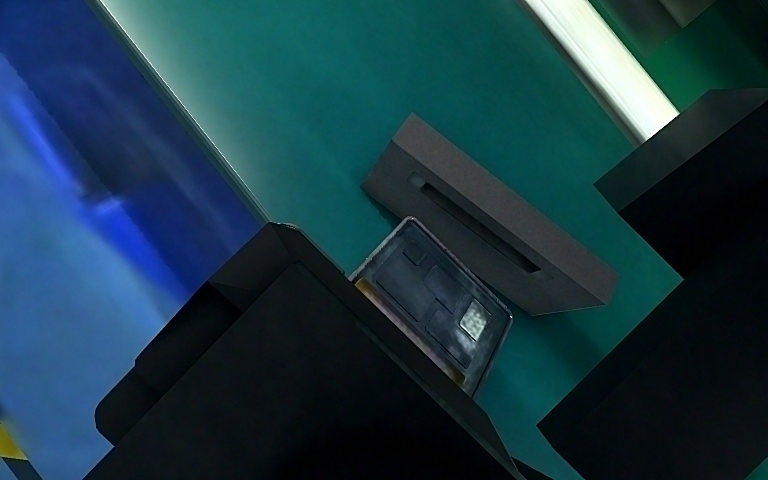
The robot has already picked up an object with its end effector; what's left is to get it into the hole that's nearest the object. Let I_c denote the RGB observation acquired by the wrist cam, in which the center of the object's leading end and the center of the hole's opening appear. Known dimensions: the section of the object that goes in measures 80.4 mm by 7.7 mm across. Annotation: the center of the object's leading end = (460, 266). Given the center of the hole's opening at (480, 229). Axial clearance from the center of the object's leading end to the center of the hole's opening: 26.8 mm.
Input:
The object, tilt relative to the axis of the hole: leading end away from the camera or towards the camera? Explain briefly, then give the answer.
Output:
If it were straight, the object would be seen about 64° from end-on
It's seen about 46° from end-on
Its back end leans 64 - 46 = 18° towards the camera, so its leading end points away from the camera
Final answer: Away
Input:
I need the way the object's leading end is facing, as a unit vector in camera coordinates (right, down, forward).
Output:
[0.53, -0.55, 0.64]
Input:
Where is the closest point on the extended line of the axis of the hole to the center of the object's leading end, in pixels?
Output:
(459, 266)
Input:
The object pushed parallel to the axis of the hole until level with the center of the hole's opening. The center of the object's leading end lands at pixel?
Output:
(480, 229)
